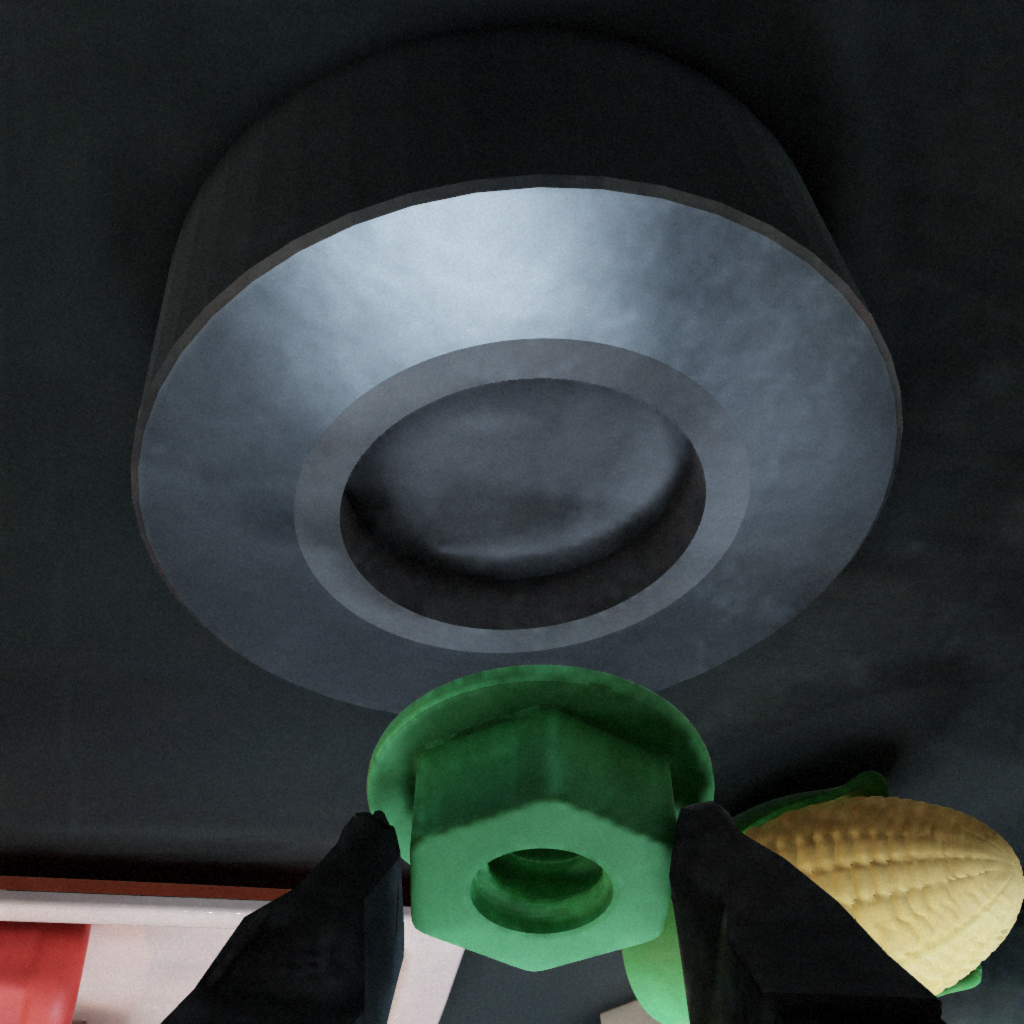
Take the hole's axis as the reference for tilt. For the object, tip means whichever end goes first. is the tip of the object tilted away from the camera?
yes
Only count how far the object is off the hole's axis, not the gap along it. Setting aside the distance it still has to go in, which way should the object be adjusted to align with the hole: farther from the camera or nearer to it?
Nearer
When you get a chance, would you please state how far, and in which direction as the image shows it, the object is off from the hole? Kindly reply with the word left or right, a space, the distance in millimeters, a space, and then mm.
left 1.8 mm
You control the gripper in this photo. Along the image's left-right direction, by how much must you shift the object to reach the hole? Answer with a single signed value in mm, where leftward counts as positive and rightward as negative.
-1.8 mm
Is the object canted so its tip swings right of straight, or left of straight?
Right
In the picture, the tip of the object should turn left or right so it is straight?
left
